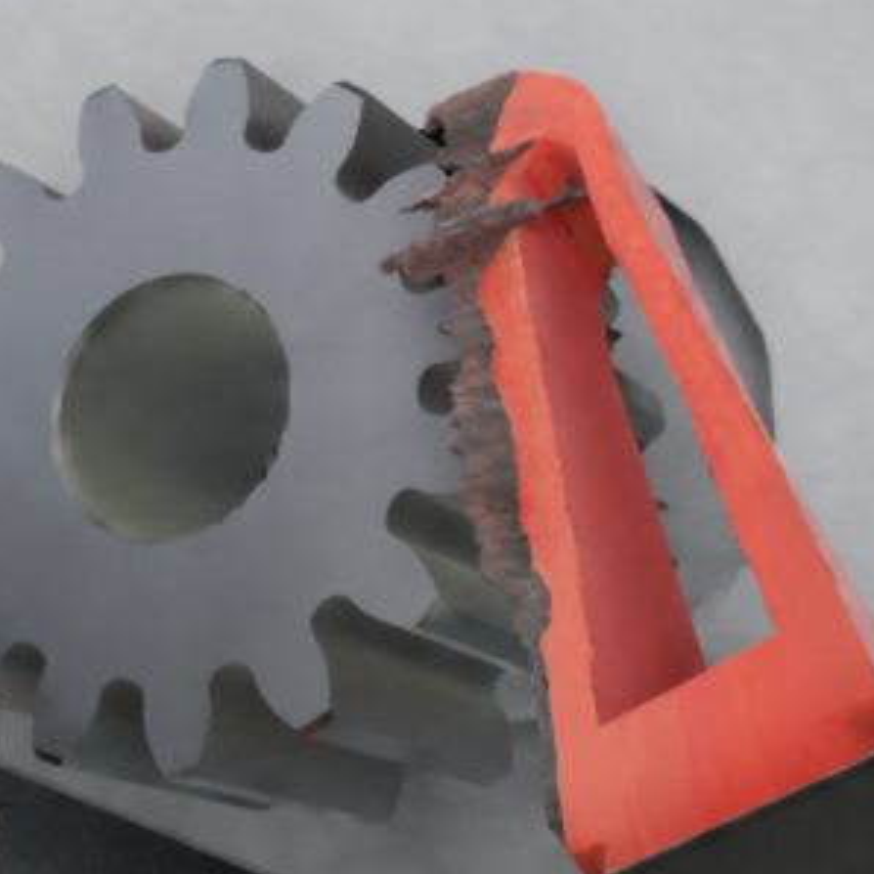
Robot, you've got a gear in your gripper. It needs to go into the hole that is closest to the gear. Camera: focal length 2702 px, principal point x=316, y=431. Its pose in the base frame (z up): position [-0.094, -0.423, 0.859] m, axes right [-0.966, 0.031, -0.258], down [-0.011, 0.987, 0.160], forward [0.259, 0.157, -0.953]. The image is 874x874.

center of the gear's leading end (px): x=362, y=498
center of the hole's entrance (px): x=470, y=426
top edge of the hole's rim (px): x=473, y=120
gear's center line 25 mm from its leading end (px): x=170, y=408
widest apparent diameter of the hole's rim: 606 px
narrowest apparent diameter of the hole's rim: 582 px
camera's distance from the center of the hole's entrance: 21.0 cm
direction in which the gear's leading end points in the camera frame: [0.45, 0.23, 0.86]
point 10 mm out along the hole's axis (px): x=443, y=447
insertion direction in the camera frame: [0.26, -0.16, 0.95]
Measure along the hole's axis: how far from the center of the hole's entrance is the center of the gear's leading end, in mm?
Unclear when looking along the axis: roughly 26 to 48 mm. A side view would help.
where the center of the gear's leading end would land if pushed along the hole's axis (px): x=470, y=416
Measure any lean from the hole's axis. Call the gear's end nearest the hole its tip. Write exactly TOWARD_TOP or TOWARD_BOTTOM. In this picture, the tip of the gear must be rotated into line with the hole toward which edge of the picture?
TOWARD_TOP
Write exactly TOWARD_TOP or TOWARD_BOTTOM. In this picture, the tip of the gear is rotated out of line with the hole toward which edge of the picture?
TOWARD_BOTTOM
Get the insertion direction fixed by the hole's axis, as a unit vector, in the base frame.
[0.00, 0.00, -1.00]
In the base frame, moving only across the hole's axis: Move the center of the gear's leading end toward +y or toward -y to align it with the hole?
+y
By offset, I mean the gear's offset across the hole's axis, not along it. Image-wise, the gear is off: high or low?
High
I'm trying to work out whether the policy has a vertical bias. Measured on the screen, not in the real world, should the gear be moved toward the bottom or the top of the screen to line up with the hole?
Bottom
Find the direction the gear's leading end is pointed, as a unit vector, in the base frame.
[-0.22, 0.37, -0.90]
